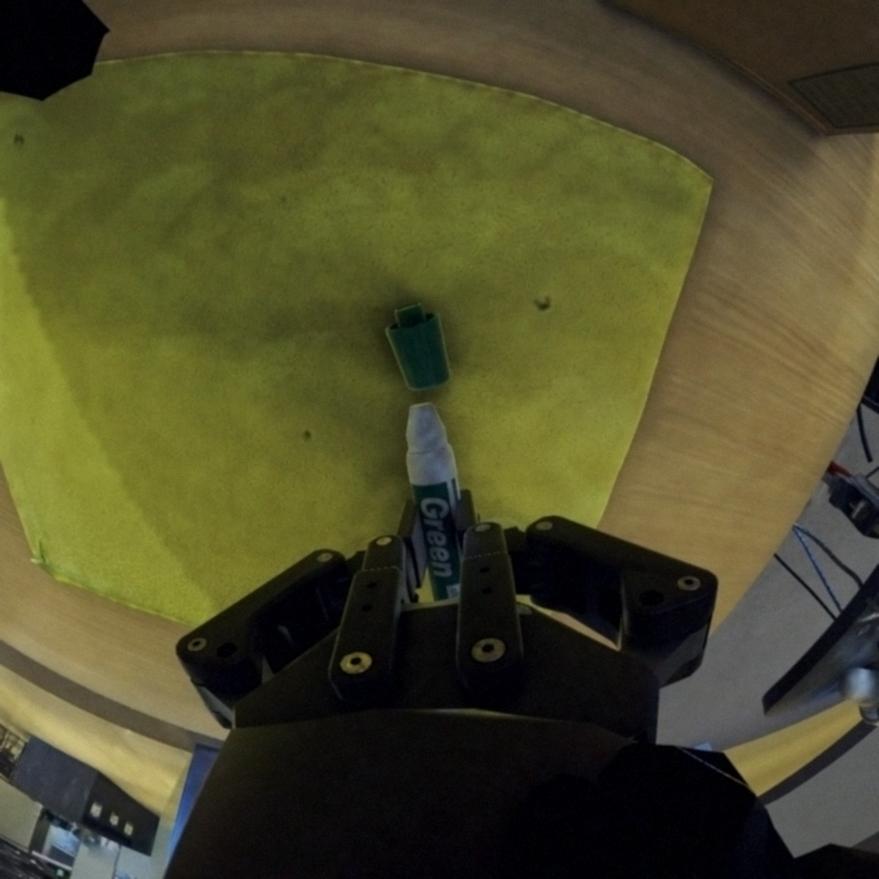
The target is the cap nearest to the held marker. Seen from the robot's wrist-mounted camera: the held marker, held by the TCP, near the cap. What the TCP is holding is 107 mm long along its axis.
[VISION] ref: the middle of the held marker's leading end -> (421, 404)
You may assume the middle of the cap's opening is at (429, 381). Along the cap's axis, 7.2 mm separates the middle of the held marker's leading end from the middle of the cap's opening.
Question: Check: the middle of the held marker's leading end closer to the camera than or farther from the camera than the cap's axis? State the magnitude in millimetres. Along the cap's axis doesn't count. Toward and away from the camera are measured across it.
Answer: closer, 1.6 mm
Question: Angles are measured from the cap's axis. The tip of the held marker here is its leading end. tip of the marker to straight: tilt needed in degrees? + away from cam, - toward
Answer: -15.9°
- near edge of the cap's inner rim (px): (431, 387)
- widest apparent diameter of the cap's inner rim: 41 px
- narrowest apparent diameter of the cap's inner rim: 13 px
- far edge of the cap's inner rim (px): (427, 375)
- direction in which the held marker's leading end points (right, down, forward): [-0.16, -0.97, -0.19]
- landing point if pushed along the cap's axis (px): (415, 386)
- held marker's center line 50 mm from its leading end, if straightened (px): (454, 511)
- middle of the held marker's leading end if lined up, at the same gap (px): (434, 398)
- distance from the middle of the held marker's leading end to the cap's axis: 5.5 mm
